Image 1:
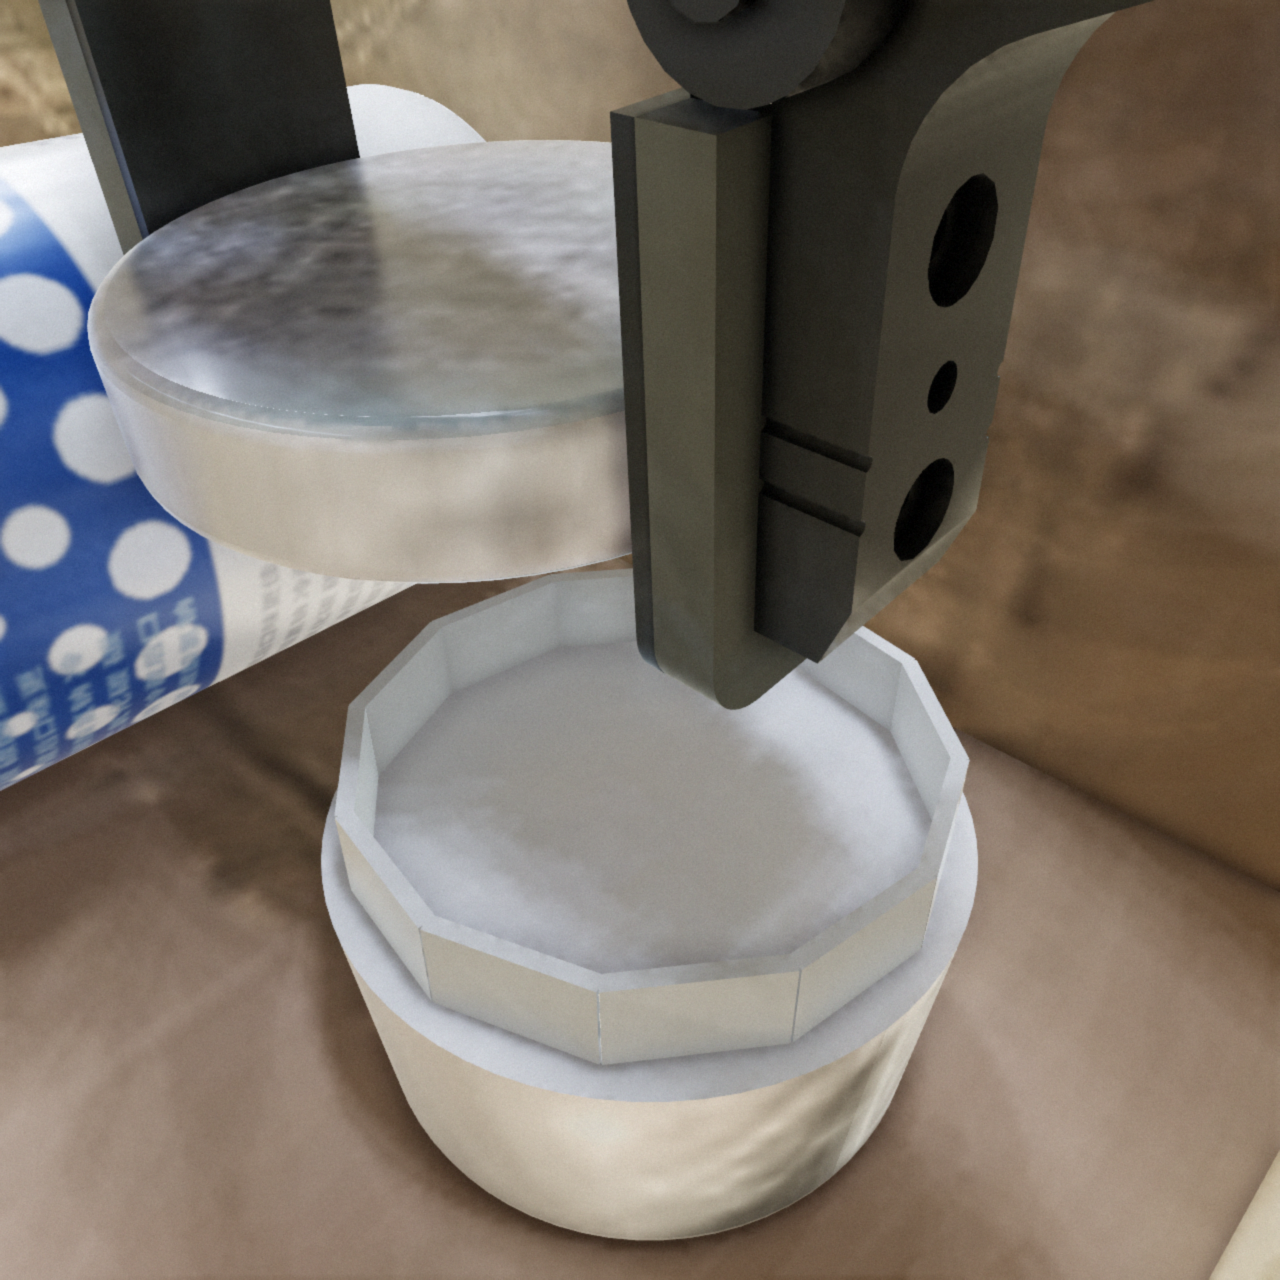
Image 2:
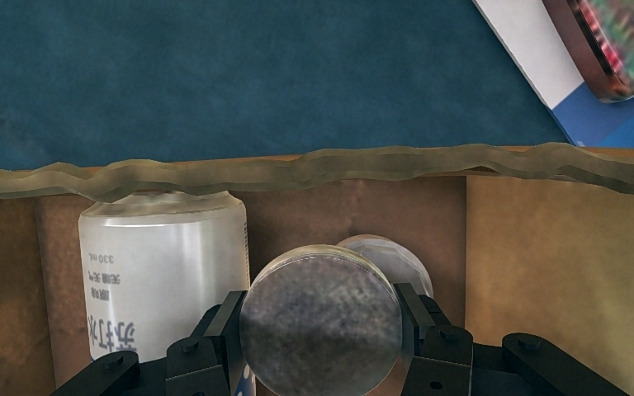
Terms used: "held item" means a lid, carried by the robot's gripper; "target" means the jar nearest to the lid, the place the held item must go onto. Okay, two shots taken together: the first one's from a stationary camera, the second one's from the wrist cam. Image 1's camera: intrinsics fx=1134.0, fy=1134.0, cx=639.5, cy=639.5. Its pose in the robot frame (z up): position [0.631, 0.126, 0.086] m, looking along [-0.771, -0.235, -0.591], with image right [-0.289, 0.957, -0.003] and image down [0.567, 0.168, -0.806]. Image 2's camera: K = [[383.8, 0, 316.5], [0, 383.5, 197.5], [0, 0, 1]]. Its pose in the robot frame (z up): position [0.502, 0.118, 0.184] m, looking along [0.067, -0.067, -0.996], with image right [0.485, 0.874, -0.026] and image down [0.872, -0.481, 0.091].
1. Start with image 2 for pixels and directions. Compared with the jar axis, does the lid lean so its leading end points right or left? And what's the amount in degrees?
left, 0.4°
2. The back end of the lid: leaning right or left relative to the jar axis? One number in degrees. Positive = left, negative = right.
-0.4
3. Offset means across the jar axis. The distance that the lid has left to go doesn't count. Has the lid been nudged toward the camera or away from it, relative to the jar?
Toward it
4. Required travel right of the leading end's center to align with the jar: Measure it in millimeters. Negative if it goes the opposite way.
21.5
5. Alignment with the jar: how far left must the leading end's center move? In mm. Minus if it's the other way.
-21.5
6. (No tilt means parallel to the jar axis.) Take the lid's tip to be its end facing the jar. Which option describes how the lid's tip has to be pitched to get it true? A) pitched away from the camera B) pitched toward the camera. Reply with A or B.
A
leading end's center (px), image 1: (491, 385)
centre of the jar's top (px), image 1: (650, 731)
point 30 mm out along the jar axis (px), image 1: (650, 380)
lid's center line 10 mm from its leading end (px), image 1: (475, 267)
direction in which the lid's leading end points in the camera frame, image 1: [0.04, 0.77, 0.64]
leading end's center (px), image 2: (320, 317)
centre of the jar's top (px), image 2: (374, 305)
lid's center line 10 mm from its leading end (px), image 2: (320, 331)
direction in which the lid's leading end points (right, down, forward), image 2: [0.01, -0.16, 0.99]
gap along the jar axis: 21.6 mm
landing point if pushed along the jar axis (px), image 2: (321, 297)
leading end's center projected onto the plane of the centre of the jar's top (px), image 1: (510, 601)
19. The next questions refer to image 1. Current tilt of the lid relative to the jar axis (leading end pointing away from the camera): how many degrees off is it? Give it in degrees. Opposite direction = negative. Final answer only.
3.2
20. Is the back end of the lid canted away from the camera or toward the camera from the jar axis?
toward
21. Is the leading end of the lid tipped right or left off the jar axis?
right
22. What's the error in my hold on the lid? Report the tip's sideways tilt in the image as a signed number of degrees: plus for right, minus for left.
2.3°
